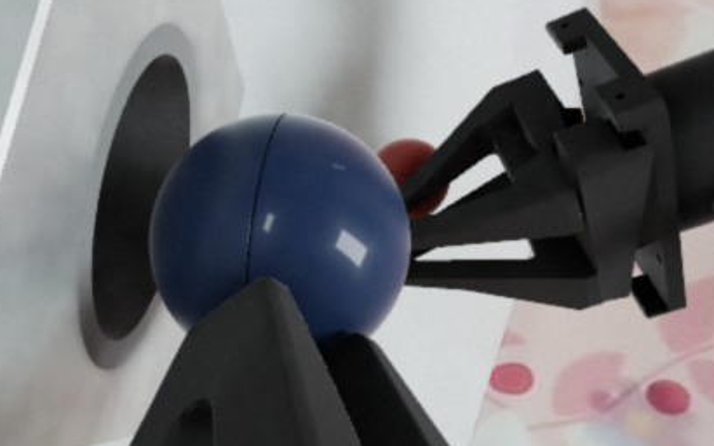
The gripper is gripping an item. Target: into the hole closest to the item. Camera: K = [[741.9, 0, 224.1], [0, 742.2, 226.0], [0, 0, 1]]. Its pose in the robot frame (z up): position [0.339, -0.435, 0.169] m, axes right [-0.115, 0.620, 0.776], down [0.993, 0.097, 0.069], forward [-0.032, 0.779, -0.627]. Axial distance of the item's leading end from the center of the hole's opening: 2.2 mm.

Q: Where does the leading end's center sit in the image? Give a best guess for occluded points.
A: (157, 229)

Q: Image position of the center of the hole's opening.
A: (148, 199)

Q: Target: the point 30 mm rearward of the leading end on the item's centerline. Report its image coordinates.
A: (372, 253)

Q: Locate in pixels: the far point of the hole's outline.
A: (181, 208)

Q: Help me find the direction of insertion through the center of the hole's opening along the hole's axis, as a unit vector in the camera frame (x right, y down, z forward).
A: [-0.97, -0.19, 0.17]

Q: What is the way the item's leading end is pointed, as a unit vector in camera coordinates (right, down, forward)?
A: [-0.96, -0.10, 0.26]

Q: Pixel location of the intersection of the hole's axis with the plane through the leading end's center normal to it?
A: (163, 202)

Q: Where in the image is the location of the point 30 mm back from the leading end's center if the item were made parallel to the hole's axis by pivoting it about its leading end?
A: (369, 272)

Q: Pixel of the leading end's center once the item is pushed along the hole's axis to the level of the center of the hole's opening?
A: (143, 226)

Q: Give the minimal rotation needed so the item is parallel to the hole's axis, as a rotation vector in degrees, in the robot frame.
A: [-5, 4, -2]

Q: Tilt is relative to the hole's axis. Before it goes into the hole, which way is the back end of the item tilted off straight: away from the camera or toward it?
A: The back end is tilted 5° toward the camera.

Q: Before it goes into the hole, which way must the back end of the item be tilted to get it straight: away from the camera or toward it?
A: The back end must be tilted 5° away from the camera.

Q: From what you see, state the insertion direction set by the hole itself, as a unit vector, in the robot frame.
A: [-0.09, -0.48, -0.87]

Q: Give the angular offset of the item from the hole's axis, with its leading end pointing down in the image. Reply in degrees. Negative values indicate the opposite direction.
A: 5

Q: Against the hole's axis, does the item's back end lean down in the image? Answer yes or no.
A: No

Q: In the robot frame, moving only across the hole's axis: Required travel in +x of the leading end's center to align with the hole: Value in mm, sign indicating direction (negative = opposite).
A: -3.9

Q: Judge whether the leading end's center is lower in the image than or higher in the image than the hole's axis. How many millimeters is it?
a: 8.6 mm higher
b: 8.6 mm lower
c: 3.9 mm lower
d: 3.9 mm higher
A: c

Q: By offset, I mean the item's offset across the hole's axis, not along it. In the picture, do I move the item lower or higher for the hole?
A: Move it higher in the picture.
